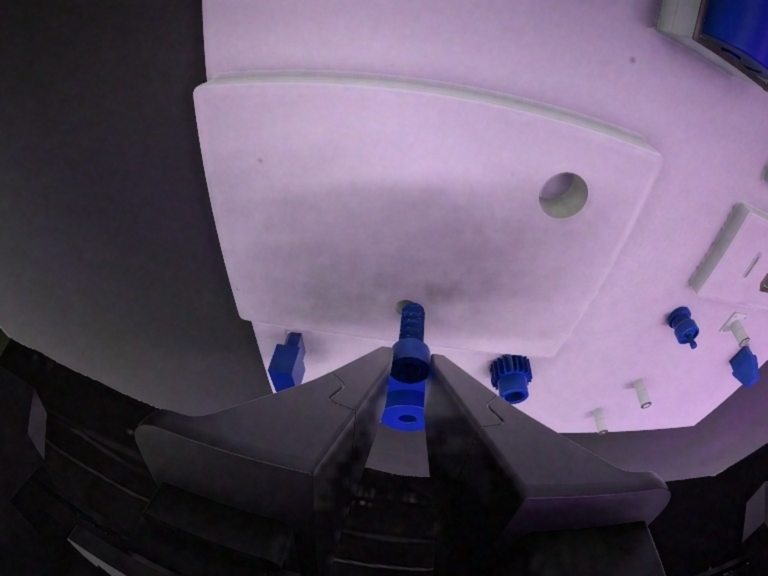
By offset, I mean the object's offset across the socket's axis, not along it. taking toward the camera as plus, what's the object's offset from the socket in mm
+8.6 mm
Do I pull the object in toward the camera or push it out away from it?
Push it out away from the camera, 8.6 mm.
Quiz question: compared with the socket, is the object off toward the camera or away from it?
Toward it
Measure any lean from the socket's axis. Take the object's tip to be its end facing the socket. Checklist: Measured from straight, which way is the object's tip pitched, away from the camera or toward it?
The tip is pitched 7° away from the camera.
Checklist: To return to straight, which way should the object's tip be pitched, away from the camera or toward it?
The tip should be pitched 7° toward the camera.
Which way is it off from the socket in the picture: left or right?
Right
